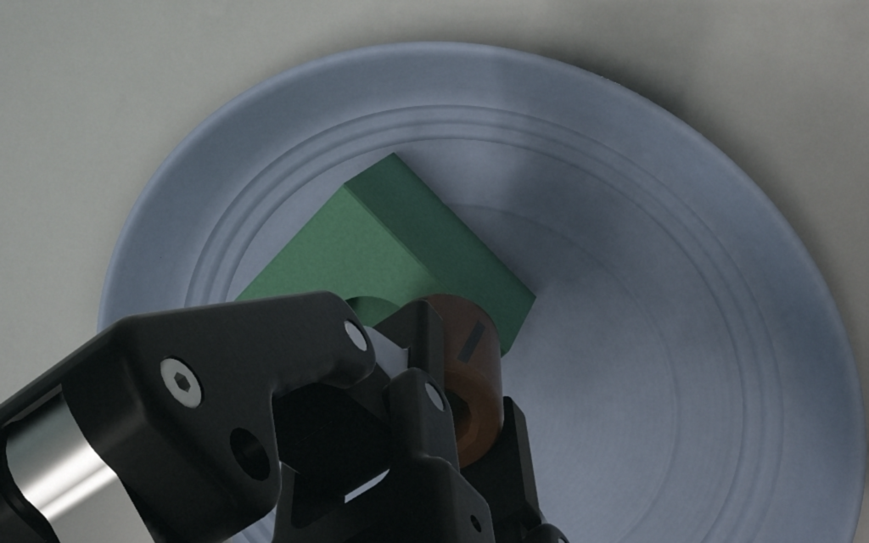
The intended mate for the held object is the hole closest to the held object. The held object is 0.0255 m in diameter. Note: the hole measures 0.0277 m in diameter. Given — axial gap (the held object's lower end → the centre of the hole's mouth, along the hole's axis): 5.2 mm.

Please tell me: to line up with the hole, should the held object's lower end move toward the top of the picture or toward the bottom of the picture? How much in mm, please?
Down, 6.9 mm

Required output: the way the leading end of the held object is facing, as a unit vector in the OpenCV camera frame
[0.03, -0.43, 0.90]

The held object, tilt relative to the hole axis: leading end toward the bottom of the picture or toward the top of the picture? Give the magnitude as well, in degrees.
Up, 7°

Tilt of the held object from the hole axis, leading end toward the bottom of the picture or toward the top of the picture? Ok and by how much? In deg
Up, 7°

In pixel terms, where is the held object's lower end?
(441, 340)

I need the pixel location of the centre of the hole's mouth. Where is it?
(372, 351)

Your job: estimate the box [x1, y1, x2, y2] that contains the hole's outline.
[317, 296, 428, 405]

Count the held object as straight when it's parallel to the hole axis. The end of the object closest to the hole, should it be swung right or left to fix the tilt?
It should be swung right.

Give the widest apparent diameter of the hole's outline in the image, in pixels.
118 px

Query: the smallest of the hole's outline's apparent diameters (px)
102 px

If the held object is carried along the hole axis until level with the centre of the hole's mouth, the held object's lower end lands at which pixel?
(447, 332)
